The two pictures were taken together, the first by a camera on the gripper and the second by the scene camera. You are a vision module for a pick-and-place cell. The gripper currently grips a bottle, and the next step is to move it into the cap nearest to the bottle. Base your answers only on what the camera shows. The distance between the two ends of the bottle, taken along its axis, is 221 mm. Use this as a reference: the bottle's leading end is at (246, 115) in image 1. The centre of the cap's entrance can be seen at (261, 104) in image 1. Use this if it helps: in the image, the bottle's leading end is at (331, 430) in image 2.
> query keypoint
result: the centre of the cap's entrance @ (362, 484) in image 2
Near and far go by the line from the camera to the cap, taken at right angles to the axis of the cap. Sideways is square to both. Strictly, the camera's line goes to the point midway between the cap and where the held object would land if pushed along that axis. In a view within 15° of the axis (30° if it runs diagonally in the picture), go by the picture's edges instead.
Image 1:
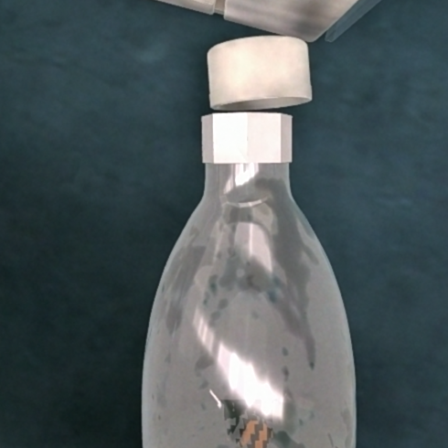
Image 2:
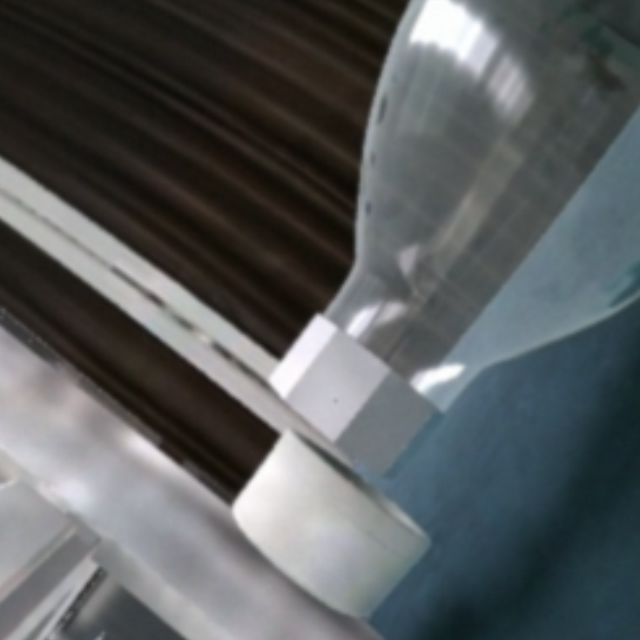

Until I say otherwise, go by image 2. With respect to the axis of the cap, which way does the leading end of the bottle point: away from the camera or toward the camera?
Away

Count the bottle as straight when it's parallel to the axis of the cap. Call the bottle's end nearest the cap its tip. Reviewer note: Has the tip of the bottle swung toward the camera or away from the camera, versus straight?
The tip has swung 4° away from the camera.

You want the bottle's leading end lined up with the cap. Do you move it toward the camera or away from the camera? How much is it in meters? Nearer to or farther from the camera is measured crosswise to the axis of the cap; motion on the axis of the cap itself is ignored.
0.006 m away

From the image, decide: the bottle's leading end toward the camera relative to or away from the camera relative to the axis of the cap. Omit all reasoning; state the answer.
Toward

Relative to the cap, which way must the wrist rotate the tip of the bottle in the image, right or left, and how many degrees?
Right, 2 degrees

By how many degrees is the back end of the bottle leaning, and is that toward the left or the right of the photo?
2°, toward the right.

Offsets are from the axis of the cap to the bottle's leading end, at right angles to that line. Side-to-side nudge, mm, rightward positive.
10 mm

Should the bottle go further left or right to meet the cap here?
right
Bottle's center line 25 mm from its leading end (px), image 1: (247, 199)
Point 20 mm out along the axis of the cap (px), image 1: (265, 167)
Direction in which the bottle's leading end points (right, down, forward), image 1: [-0.01, -0.99, -0.14]
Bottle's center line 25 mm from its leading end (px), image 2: (424, 310)
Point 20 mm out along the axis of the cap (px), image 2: (432, 391)
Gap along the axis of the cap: 0.004 m
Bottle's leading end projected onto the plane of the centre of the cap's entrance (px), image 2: (316, 450)
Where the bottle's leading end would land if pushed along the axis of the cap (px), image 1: (245, 101)
